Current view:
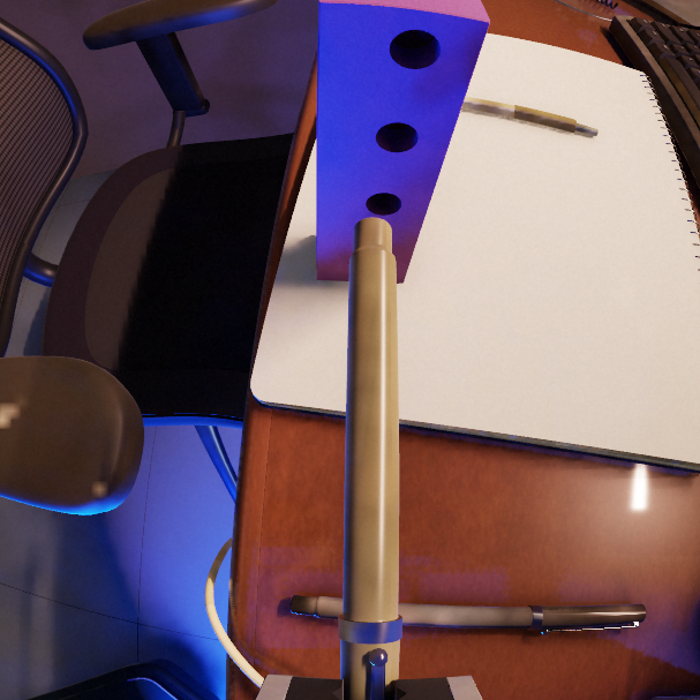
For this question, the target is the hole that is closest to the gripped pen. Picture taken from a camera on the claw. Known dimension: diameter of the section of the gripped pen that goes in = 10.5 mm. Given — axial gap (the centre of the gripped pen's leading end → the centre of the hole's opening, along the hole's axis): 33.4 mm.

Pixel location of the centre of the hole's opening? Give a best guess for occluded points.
[397, 138]
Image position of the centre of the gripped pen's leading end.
[372, 227]
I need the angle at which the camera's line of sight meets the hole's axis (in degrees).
41 deg
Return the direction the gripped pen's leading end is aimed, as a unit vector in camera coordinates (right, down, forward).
[0.01, -0.98, 0.20]
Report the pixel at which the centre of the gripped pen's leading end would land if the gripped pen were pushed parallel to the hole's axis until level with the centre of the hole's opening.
[371, 138]
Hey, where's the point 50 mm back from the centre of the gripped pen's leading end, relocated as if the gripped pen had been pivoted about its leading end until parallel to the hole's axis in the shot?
[373, 433]
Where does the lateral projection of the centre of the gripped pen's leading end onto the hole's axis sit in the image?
[402, 227]
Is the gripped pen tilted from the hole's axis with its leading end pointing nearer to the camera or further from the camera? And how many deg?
0 deg
